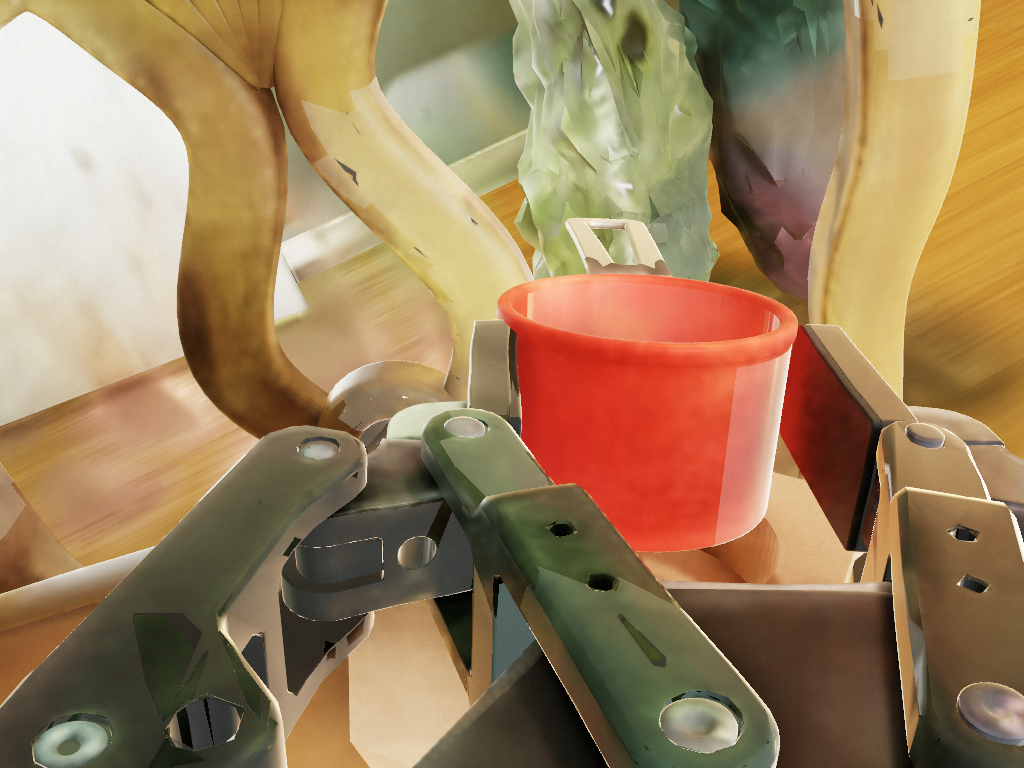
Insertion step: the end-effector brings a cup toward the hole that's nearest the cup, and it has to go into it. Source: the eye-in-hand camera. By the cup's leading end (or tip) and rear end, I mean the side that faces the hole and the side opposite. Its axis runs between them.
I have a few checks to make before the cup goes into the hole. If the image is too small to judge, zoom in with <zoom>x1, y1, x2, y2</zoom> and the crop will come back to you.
<zoom>250, 120, 870, 740</zoom>
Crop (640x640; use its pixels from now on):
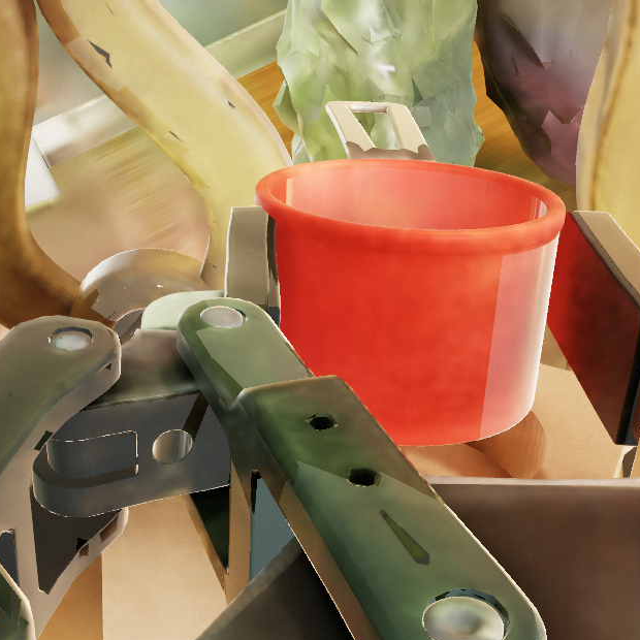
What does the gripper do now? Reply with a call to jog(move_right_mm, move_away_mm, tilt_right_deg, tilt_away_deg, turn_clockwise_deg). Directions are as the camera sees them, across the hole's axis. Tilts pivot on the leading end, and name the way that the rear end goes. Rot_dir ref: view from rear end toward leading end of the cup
jog(2.4, -2.2, 2, -5, 0)
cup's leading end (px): [392, 382]
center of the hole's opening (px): [402, 420]
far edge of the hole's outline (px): [409, 356]
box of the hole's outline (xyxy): [261, 354, 546, 506]
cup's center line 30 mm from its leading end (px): [405, 221]
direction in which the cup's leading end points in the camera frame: [-0.03, 0.95, 0.32]
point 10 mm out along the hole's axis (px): [408, 372]
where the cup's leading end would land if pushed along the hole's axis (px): [389, 412]
